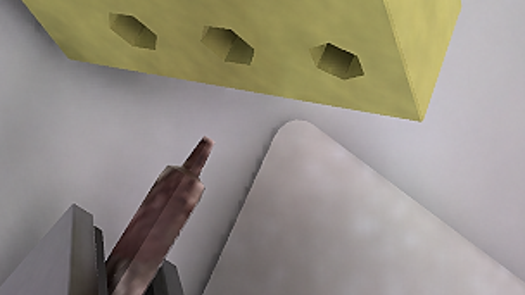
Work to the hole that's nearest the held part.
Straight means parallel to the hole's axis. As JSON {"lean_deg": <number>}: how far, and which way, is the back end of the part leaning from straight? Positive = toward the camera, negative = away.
{"lean_deg": -14}
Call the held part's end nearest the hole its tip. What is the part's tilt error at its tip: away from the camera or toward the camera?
The tip is off by 14° toward the camera.
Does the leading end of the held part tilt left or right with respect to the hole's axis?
Right
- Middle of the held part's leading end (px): x=209, y=139
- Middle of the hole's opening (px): x=227, y=45
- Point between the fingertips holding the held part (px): x=80, y=292
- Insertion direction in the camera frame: [0.37, -0.74, 0.56]
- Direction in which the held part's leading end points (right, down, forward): [0.49, -0.80, 0.35]
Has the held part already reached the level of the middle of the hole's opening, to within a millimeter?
No
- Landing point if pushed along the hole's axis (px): x=251, y=58
